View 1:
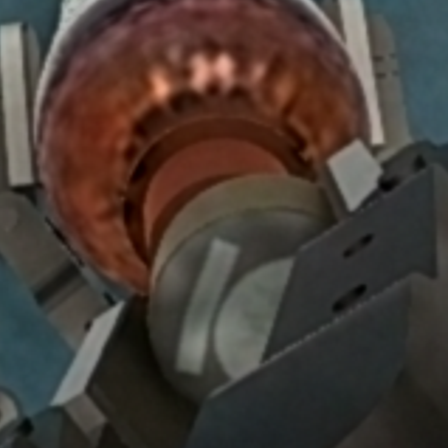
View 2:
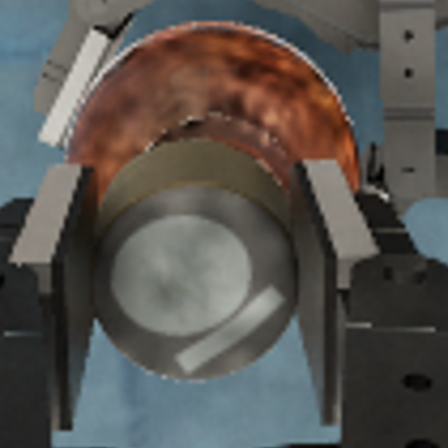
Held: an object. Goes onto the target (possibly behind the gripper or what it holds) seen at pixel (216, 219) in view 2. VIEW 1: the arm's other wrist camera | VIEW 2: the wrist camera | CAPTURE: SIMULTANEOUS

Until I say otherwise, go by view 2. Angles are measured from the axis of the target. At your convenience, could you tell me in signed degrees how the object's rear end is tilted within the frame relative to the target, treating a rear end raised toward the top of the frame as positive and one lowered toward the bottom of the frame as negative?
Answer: -11°
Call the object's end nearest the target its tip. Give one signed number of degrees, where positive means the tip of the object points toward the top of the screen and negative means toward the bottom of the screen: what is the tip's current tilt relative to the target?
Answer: 11
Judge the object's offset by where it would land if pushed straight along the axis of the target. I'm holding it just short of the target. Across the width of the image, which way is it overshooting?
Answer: To the left.
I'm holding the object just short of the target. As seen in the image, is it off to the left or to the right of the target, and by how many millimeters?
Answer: To the left, 4 mm
